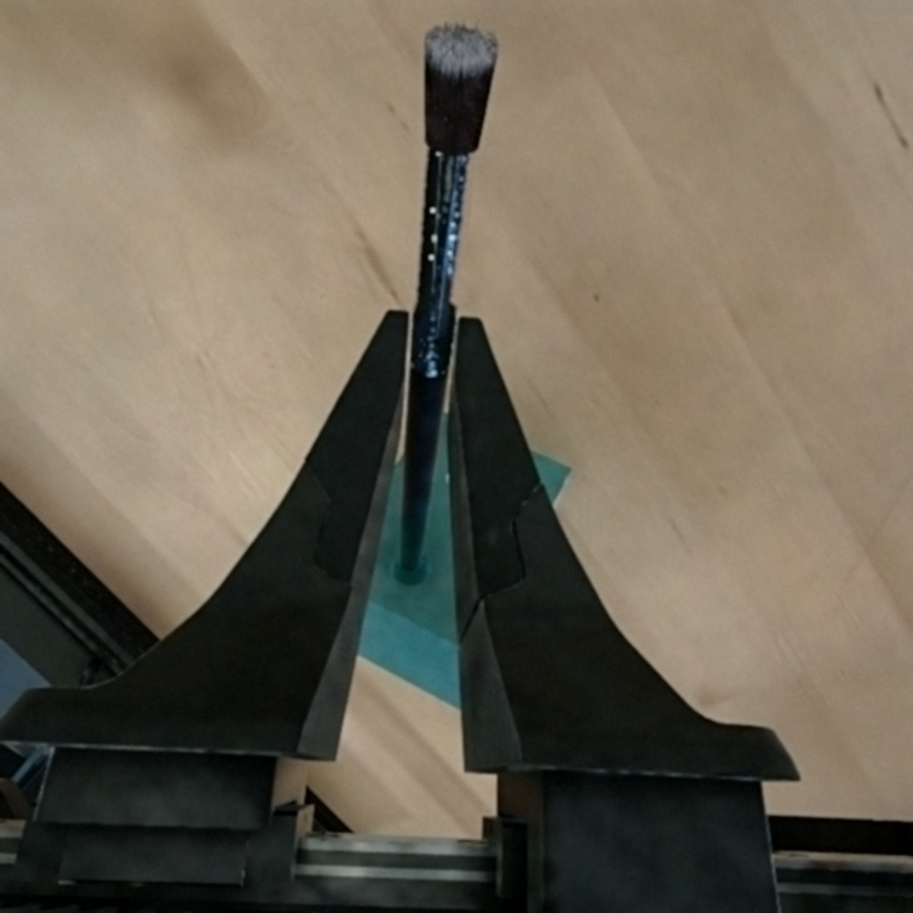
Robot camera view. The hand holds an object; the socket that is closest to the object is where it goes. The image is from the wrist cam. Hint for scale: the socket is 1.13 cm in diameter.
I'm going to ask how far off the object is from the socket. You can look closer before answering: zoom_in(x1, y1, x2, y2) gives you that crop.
zoom_in(330, 480, 480, 630)
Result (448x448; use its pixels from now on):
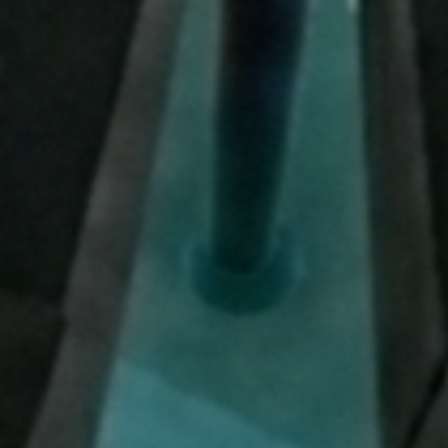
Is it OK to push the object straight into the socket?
Yes. It's lined up and straight, so guide it straight in.
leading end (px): (239, 252)
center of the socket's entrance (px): (242, 261)
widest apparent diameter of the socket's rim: 119 px
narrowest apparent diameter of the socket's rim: 106 px
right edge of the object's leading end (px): (273, 254)
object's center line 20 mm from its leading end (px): (250, 149)
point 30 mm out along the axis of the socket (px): (255, 99)
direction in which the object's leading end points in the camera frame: [-0.10, 0.58, 0.81]
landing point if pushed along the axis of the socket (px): (238, 264)
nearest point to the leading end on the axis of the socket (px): (243, 249)
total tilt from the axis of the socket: 1°
